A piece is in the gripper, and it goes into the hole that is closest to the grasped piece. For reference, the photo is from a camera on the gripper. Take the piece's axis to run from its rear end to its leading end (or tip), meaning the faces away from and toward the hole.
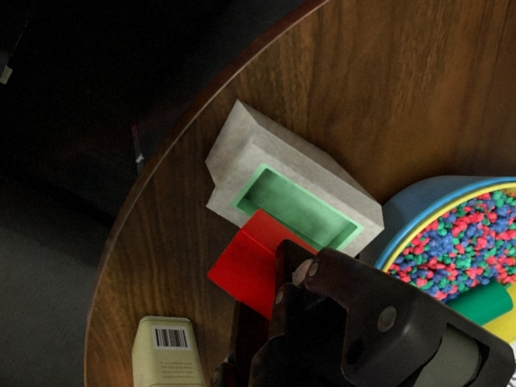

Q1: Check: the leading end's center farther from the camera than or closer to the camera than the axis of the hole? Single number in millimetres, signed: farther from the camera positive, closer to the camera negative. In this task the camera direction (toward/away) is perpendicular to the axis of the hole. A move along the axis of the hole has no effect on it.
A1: -0.4
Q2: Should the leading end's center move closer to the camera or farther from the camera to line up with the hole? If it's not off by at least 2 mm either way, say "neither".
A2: neither
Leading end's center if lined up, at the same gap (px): (289, 267)
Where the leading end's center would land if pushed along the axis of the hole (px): (300, 216)
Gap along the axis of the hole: 43.1 mm
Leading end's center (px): (293, 267)
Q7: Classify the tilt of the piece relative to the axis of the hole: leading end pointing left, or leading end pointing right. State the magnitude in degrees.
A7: Right, 8 deg
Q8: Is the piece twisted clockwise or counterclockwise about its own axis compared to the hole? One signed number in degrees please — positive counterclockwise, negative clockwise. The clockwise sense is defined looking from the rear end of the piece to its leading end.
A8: 2
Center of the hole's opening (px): (296, 216)
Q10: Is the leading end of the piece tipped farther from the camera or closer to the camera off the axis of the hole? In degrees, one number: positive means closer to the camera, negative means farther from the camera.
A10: -15
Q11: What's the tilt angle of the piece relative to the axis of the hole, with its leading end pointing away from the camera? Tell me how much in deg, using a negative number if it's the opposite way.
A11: 15
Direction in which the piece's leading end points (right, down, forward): [0.27, -0.26, 0.93]
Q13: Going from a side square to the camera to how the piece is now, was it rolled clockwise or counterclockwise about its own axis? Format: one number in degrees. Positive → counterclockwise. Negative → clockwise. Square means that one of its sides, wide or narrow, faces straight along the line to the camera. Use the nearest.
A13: -12
